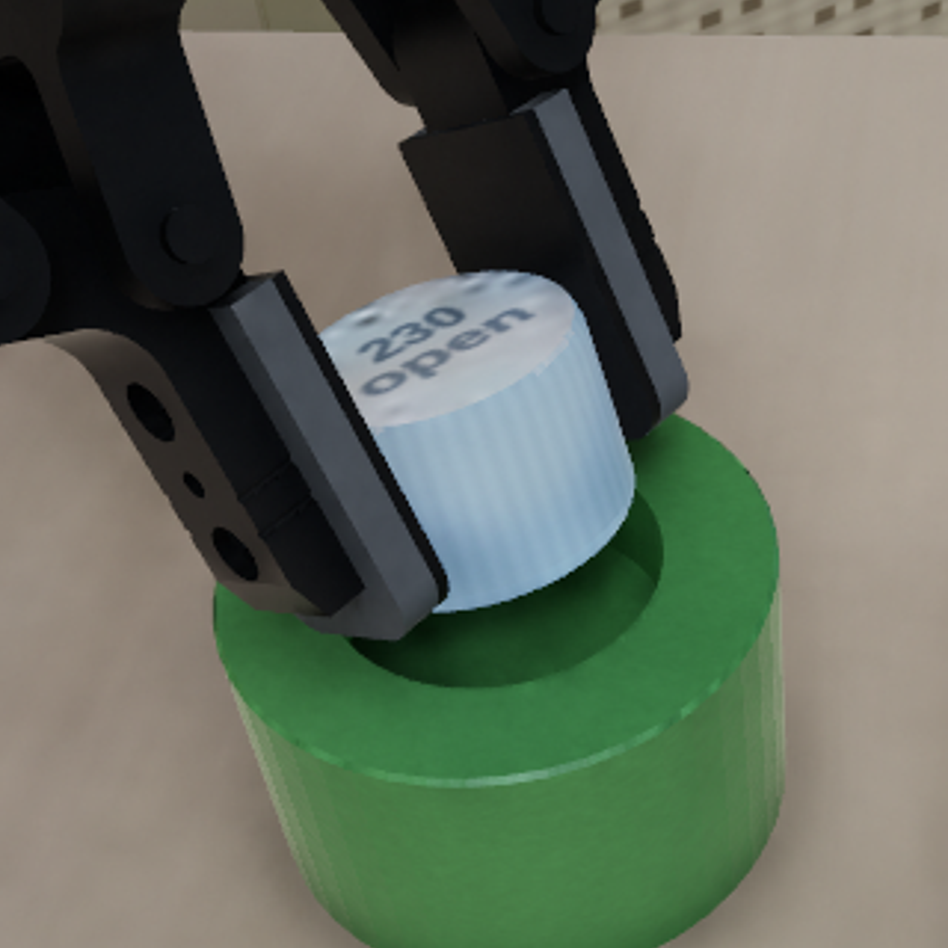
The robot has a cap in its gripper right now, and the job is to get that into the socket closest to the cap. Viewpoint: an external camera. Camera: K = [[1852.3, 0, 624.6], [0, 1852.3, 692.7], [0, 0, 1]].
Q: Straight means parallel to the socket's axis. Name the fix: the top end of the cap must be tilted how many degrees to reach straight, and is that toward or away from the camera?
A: 11 degrees toward the camera

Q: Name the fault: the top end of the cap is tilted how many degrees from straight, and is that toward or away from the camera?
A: 11 degrees away from the camera

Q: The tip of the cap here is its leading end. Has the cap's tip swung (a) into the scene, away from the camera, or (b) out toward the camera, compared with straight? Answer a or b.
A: b

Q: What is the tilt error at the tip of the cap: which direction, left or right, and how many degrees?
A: Right, 7°

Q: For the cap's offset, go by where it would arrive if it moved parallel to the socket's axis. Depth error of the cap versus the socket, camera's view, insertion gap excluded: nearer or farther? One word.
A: farther

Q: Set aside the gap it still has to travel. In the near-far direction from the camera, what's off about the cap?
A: It's too far from the camera.

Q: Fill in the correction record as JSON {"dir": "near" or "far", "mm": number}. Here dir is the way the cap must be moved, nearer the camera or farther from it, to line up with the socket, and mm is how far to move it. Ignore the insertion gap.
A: {"dir": "near", "mm": 1}
